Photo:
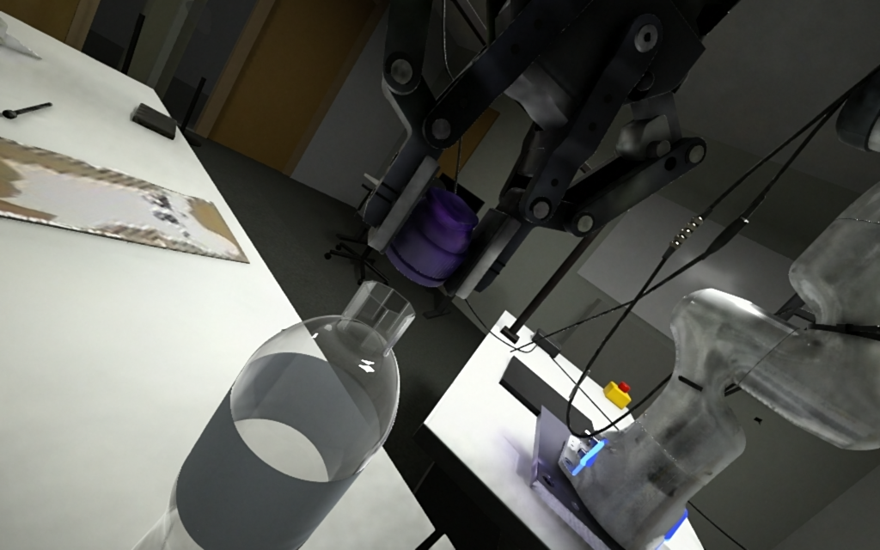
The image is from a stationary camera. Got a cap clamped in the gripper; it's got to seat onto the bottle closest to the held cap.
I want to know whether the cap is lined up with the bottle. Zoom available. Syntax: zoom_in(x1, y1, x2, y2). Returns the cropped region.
zoom_in(330, 200, 490, 360)
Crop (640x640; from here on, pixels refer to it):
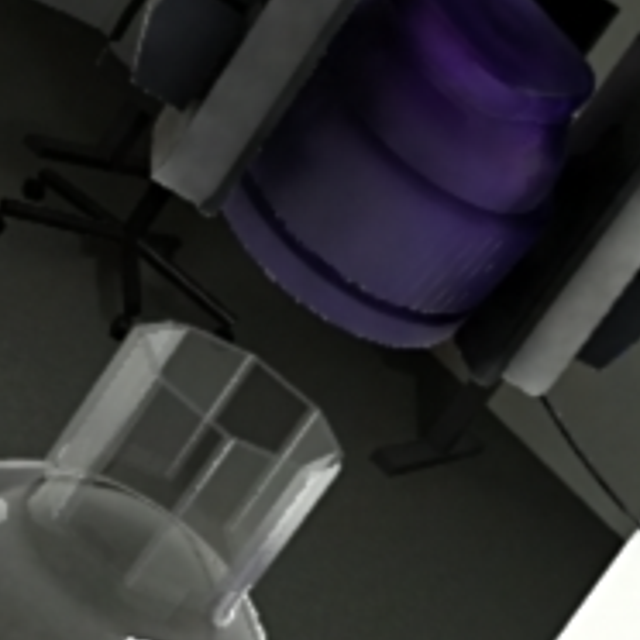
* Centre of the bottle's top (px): [241, 392]
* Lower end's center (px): [340, 227]
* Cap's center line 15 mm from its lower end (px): [425, 126]
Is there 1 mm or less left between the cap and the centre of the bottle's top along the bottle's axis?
No
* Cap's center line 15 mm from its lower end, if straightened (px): [424, 110]
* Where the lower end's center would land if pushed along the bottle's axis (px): [227, 387]
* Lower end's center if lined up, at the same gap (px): [354, 234]
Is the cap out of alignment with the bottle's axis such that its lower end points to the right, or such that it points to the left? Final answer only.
Left
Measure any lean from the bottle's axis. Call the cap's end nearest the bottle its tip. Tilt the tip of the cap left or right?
Right
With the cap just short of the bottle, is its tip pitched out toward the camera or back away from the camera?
Back away from the camera
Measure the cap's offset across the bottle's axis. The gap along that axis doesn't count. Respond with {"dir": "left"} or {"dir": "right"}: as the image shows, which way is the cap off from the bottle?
{"dir": "left"}
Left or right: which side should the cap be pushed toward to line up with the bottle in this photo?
right
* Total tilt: 19°
